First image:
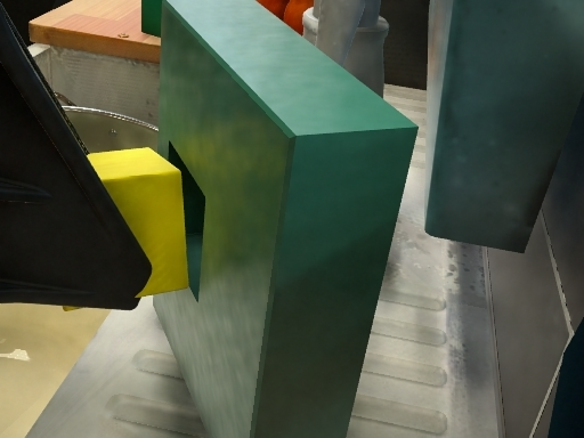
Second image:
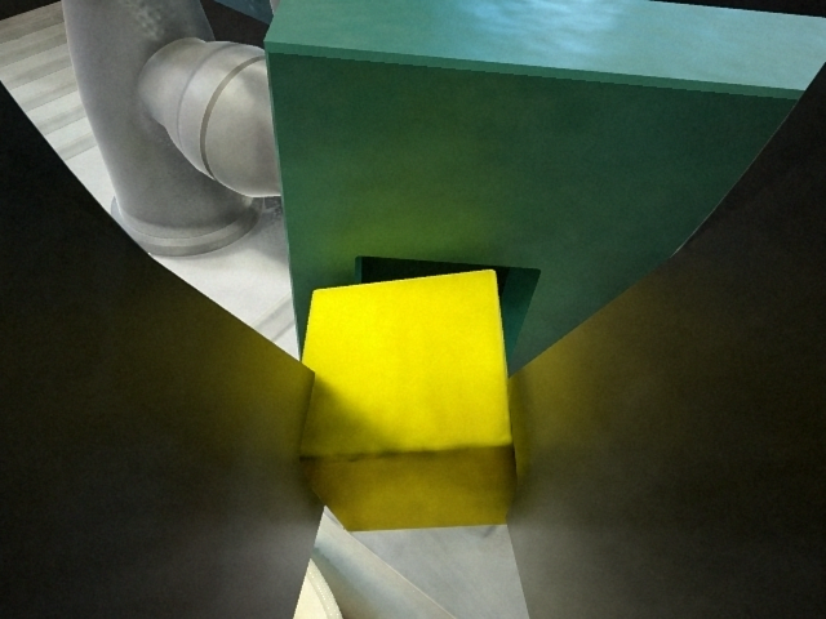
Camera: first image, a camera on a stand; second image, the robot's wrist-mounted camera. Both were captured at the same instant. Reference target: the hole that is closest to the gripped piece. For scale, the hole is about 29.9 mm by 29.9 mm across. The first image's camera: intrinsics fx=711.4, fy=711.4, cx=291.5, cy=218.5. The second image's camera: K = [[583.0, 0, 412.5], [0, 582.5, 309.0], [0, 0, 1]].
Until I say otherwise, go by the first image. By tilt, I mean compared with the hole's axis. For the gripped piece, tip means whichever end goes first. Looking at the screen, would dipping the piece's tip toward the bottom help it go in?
Yes
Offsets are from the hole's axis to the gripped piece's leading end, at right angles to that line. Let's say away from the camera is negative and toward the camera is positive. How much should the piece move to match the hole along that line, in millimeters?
+3.2 mm
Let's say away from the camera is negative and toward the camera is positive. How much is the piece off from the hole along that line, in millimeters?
-3.2 mm
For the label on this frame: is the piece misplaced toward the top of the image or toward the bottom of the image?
Top
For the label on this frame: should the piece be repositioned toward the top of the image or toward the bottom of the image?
Bottom
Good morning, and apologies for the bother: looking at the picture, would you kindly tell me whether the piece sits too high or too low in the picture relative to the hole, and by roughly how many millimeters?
Too high, by 1.8 mm
